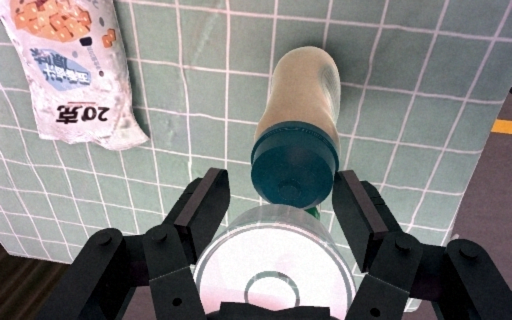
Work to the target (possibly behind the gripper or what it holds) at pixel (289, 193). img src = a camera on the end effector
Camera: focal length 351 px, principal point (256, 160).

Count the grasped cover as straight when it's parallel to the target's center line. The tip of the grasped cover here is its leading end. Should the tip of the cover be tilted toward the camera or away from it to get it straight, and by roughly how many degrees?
Toward the camera, 24.9°
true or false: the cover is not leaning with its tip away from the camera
false
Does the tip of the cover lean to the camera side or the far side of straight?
It leans to the far side, by 24.9°.
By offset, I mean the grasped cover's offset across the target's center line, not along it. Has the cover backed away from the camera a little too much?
No
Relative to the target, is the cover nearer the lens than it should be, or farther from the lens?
Nearer
